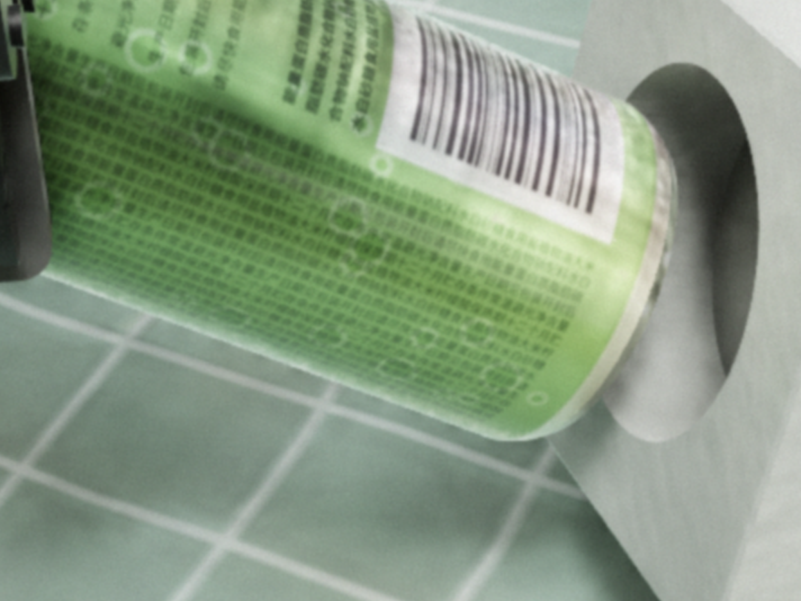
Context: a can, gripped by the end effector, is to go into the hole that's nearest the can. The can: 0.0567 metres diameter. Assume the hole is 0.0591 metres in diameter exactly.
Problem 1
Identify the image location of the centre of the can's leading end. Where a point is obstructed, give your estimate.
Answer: (585, 282)
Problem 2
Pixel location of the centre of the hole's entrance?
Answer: (662, 252)
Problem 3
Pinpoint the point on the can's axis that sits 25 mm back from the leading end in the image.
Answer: (450, 227)
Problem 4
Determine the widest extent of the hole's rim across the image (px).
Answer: 380 px
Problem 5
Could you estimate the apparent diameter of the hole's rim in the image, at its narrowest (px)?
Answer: 177 px
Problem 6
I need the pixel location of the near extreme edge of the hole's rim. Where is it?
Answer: (757, 258)
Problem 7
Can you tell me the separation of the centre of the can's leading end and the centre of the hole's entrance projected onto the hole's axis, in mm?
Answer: 8 mm
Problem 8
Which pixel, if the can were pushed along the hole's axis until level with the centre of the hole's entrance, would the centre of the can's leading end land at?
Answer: (633, 285)
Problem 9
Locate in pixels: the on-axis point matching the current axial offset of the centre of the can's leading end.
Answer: (613, 248)
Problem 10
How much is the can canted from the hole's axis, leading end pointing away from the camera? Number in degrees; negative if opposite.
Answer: 0
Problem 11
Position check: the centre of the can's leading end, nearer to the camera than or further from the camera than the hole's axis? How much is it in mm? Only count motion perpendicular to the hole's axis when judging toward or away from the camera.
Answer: Further, 9 mm
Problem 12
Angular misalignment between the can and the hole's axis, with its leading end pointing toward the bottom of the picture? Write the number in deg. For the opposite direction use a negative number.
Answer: 16
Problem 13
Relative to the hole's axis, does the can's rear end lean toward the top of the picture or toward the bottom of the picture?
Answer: Up
